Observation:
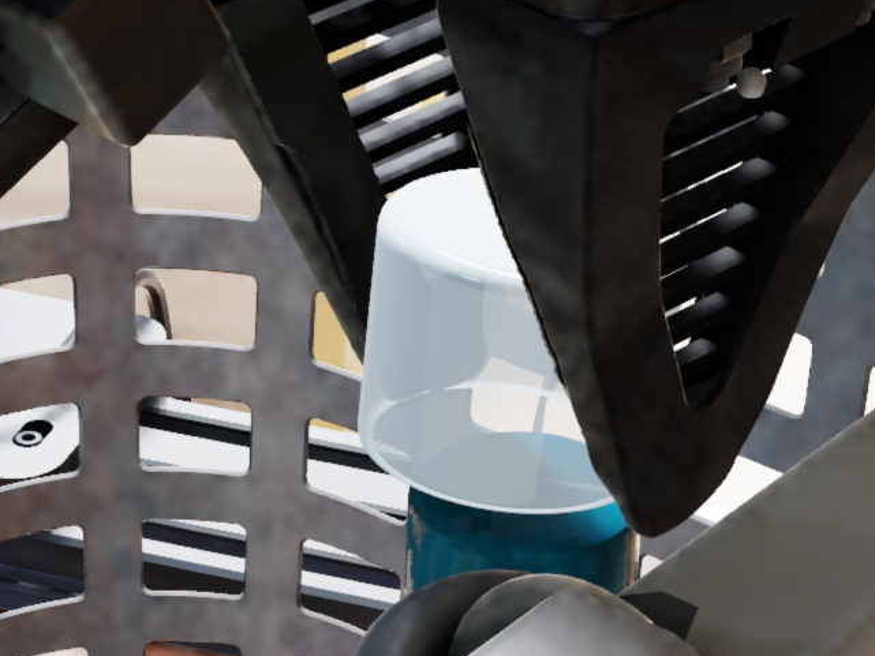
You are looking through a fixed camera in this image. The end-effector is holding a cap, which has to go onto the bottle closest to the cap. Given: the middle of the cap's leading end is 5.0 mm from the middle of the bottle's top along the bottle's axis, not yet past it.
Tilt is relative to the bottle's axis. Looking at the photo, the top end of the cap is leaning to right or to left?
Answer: right

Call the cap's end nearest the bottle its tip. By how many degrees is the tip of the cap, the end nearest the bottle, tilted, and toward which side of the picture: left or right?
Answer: 5° to the left

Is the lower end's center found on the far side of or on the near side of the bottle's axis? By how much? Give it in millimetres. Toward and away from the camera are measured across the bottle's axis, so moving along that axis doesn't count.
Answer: 0.4 mm to the near side

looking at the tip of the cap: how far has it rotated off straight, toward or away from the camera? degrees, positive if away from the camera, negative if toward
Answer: -5°

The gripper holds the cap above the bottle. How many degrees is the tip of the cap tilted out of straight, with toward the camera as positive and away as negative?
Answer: +5°
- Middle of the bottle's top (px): (525, 484)
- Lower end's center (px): (506, 446)
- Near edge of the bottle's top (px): (523, 547)
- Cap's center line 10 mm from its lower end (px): (517, 364)
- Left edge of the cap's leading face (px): (356, 429)
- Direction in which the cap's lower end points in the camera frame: [-0.13, 0.89, 0.43]
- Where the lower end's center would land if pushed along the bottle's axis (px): (504, 485)
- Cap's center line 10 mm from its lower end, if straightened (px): (509, 368)
